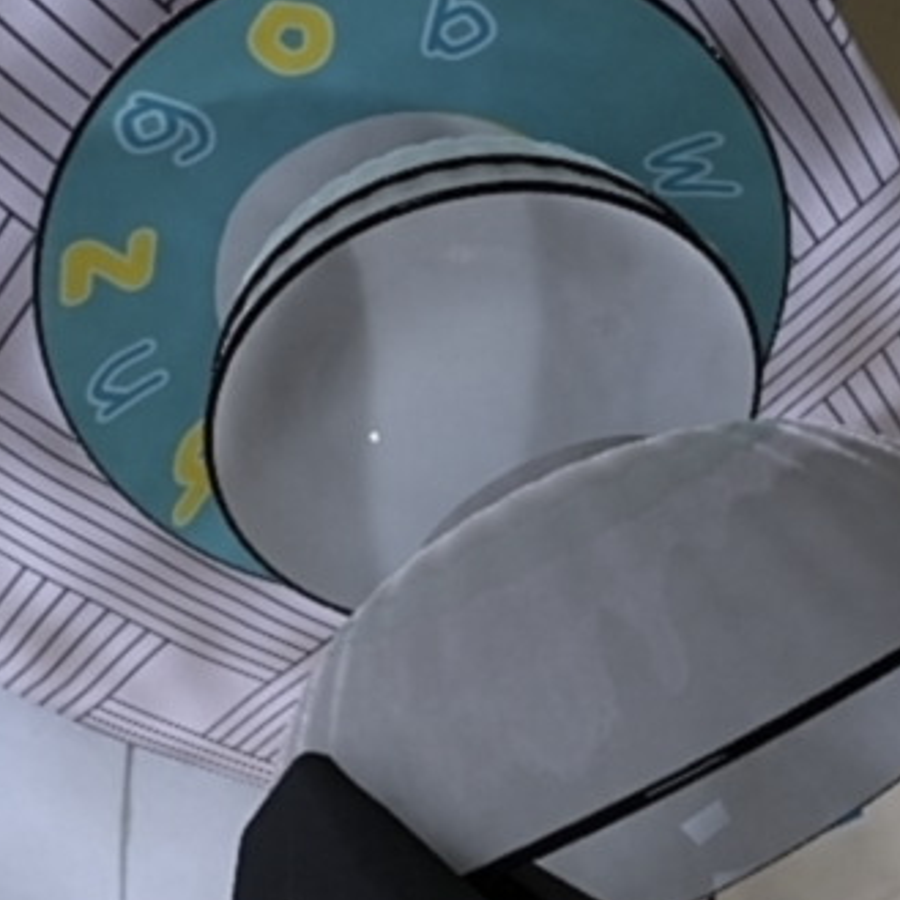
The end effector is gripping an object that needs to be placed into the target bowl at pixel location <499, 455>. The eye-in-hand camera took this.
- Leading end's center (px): (565, 556)
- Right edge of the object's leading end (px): (711, 486)
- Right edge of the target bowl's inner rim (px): (755, 363)
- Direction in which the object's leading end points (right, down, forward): [-0.36, -0.56, 0.75]
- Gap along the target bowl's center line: 34.5 mm
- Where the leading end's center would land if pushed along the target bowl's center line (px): (517, 426)
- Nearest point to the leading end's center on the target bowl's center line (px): (542, 586)

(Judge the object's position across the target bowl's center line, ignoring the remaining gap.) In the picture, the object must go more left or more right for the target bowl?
More left

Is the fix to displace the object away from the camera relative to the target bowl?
Yes

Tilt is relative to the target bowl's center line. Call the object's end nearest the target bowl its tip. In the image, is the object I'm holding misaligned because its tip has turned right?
No

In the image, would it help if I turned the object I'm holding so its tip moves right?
Yes

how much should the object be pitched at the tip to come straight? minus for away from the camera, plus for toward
-7°

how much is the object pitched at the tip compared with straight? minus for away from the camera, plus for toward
+7°
